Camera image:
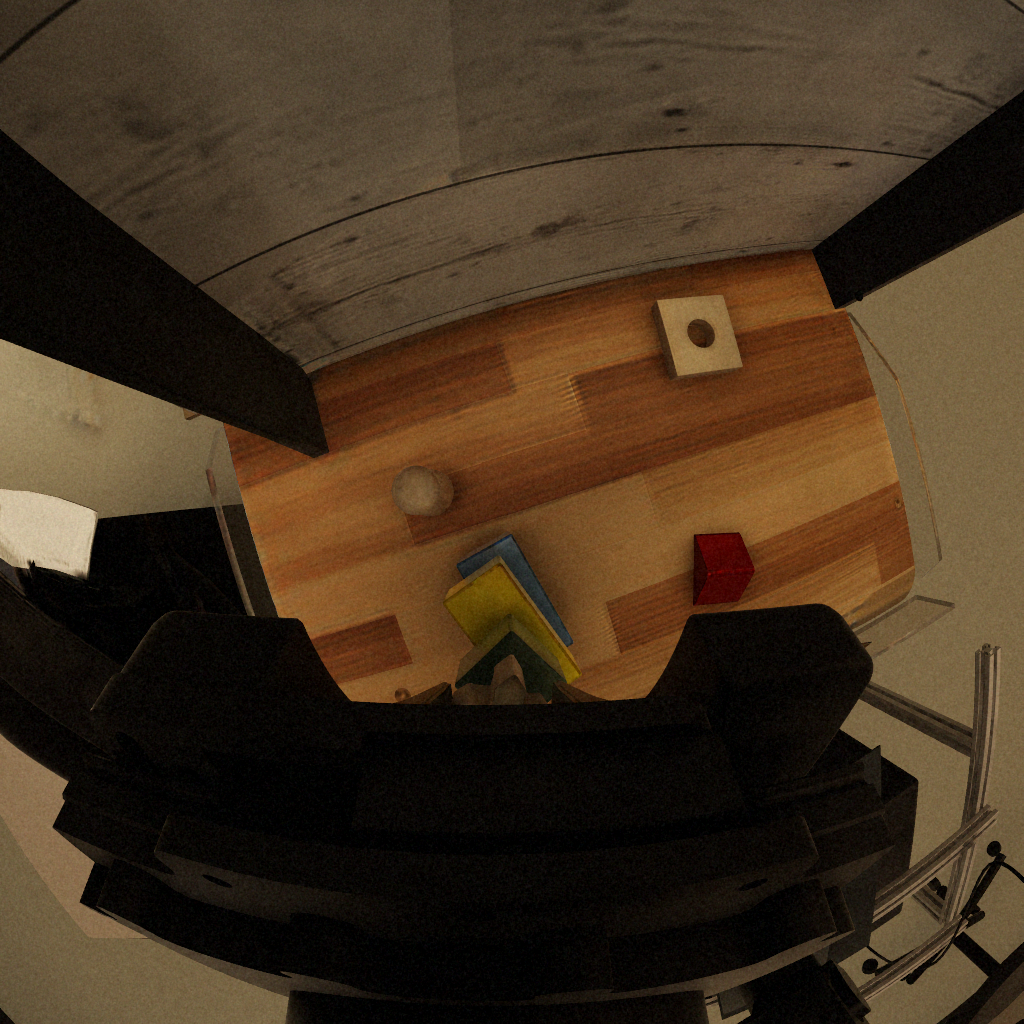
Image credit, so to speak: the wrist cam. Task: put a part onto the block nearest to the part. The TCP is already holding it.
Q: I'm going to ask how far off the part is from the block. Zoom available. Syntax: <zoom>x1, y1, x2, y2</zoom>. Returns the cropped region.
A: <zoom>360, 530, 630, 800</zoom>
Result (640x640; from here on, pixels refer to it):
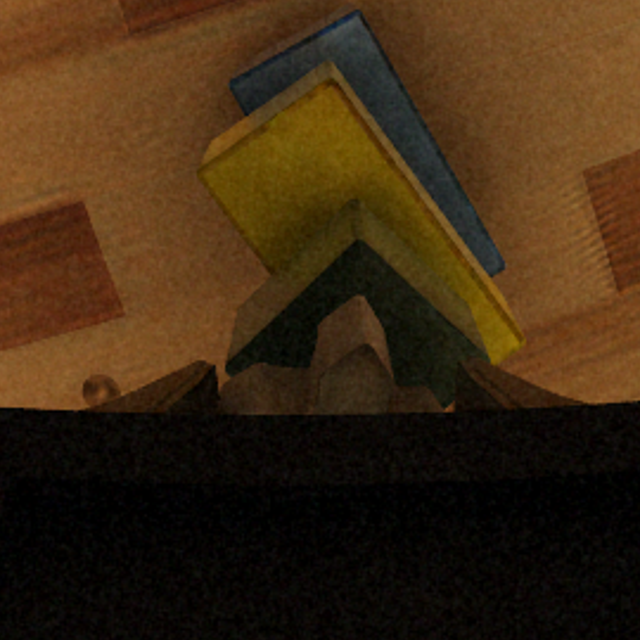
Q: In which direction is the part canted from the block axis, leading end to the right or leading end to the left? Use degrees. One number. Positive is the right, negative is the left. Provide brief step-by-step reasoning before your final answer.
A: Leading end at [336, 404]
10 mm back along its center line: [337, 427]
If it were straight, that would be at [338, 431]
The difference has a component of 0.6 px to the left
At about 7.4 px/mm, that's 0.6 / 7.4 = 0.1 mm
Its tail end leans asin(0.1 / 10) = 1° that way, so its leading end points to the right
Answer: +1
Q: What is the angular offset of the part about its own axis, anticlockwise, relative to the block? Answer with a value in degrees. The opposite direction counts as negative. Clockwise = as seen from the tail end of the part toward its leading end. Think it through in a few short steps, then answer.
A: Across its leading end, its midline runs from [265, 449] to [408, 356]
Matched to the block, that would run from [275, 460] to [397, 345]
So it's rolled about 10° clockwise
Answer: -10
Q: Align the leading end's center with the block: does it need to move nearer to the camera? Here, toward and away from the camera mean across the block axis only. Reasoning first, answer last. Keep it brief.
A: Leading end at [336, 404], block at [359, 370]
Gap along the axis ≈ 6.9 mm
Pushed straight on, it lands at [335, 386]
Its miss has a component of 14.2 px further from the camera
Scale that way ≈ 6.15 px/mm
Offset = 14.2 / 6.15 = 2.3 mm
Answer: Yes
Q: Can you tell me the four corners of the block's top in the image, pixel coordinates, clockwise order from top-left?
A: [220, 371], [360, 238], [496, 364], [358, 492]
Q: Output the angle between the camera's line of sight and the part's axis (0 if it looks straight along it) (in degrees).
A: 19°
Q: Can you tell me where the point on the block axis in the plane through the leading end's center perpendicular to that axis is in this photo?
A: [361, 387]
